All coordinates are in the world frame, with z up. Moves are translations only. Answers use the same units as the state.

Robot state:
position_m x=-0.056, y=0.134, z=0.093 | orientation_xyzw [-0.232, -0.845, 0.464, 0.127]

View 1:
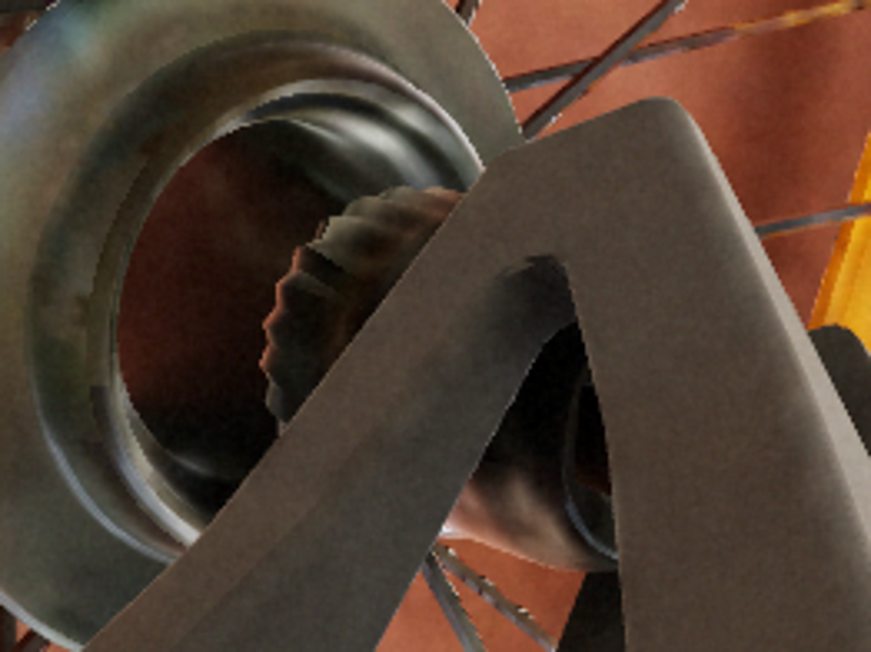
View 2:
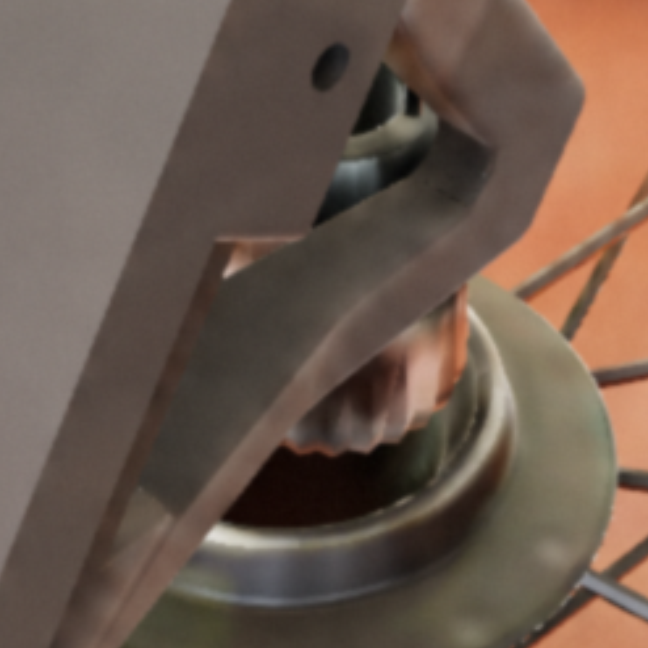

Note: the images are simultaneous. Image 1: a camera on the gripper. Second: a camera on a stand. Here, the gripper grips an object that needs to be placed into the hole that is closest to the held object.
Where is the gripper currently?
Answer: x=-0.056, y=0.134, z=0.093
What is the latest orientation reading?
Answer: [-0.232, -0.845, 0.464, 0.127]
